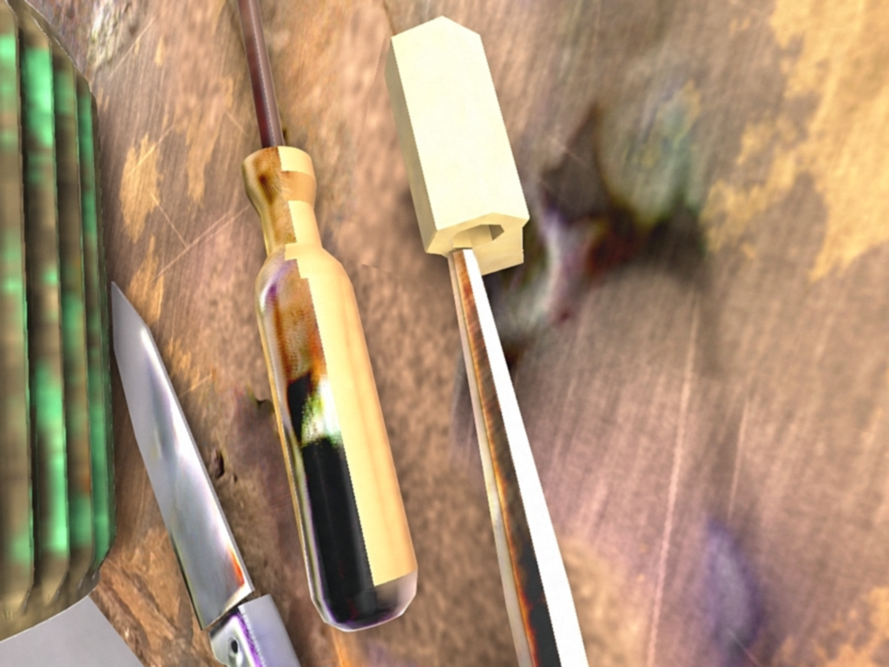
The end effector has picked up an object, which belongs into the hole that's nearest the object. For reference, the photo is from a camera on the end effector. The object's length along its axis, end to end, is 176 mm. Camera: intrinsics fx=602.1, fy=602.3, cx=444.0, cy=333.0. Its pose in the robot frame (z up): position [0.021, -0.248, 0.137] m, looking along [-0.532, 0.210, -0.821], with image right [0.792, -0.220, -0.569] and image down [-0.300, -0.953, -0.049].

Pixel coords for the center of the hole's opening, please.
(476, 236)
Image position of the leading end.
(461, 254)
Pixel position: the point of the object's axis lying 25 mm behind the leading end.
(486, 368)
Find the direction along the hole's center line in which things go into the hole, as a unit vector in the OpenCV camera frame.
[-0.22, -0.95, 0.21]
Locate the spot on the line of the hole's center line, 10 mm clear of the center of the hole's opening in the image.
(487, 282)
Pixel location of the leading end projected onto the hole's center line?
(477, 241)
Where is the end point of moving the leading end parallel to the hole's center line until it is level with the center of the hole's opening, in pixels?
(459, 250)
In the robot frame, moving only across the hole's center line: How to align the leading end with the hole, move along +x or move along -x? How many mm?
6.2 mm +x
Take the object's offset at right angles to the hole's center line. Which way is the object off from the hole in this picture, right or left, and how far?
Left, 4.0 mm
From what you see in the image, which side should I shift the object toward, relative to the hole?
The right
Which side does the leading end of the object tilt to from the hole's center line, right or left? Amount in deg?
1° right
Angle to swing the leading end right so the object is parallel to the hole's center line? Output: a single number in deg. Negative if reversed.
-1
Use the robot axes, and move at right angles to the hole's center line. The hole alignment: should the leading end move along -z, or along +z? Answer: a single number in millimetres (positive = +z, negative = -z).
2.9
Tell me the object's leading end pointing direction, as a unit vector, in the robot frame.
[0.03, 1.00, 0.01]
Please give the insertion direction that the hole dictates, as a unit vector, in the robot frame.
[0.00, 1.00, 0.00]
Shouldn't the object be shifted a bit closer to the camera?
Yes
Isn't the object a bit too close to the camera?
No
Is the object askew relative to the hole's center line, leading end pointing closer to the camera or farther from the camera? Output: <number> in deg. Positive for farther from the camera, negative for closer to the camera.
-1
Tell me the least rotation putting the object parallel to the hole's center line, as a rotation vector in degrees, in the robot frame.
[-1, 0, 2]
